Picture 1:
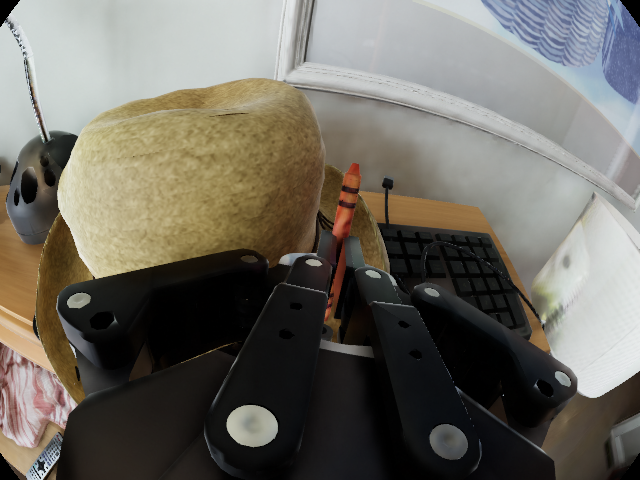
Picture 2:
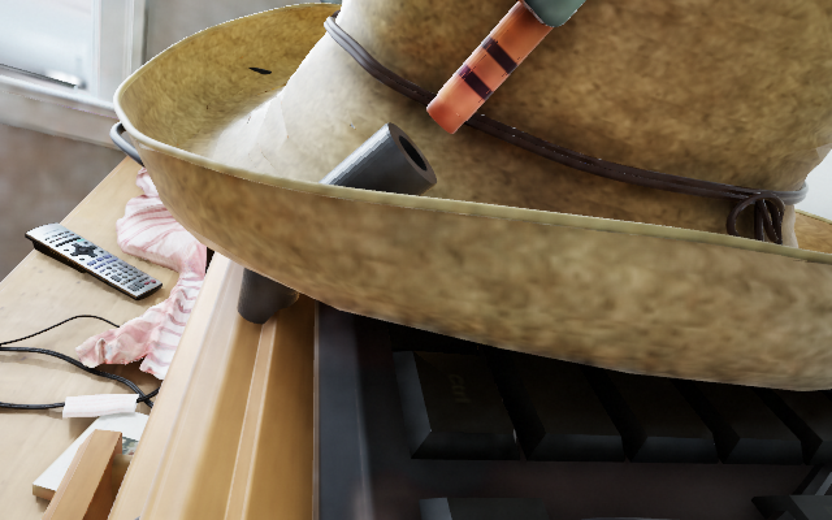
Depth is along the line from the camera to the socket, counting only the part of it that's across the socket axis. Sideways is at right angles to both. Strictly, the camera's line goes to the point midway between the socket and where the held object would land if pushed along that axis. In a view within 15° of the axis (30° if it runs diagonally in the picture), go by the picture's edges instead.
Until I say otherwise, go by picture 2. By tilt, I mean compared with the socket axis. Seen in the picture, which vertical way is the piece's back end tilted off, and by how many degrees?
Up, 8°
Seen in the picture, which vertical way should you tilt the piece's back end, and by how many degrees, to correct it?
Down, 8°
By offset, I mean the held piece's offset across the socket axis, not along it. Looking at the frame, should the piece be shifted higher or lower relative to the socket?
Lower
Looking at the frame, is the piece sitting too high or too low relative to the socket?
Too high
